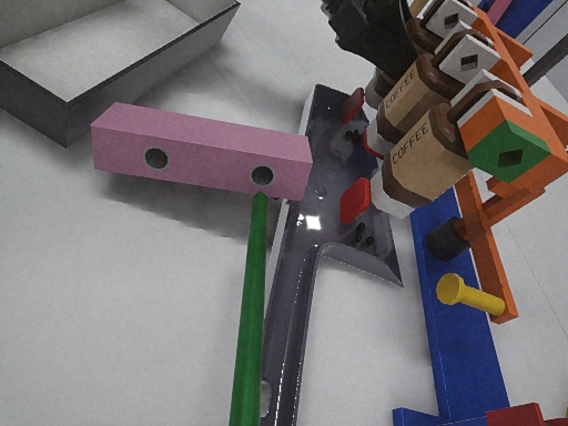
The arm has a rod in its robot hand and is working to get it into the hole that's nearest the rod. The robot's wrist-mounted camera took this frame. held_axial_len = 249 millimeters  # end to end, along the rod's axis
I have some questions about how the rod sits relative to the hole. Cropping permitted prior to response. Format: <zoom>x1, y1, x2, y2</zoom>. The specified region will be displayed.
<zoom>220, 140, 340, 260</zoom>
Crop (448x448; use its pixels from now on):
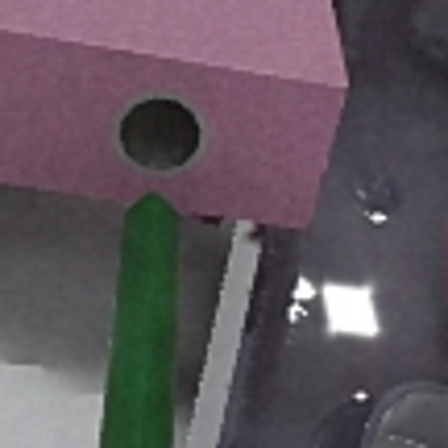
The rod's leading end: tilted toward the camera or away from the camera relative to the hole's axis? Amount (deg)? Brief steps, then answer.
If it were straight, the rod would be seen about 31° from end-on
It's seen about 30° from end-on
Its back end leans 31 - 30 = 1° toward the camera, so its leading end points away from the camera
Final answer: Away, 1°
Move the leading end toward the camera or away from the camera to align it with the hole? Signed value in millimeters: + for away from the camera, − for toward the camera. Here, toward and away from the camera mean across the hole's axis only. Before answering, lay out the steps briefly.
Leading end at [153, 199], hole at [160, 134]
Gap along the axis ≈ 16.0 mm
Pushed straight in, it lands at [155, 150]
Its miss has a component of 15.9 px away from the camera
Scale that way ≈ 5.22 px/mm
Offset = 15.9 / 5.22 = 3.0 mm
Final answer: -3.0
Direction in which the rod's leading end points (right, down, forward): [-0.02, -0.55, 0.84]
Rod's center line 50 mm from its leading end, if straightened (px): [144, 399]
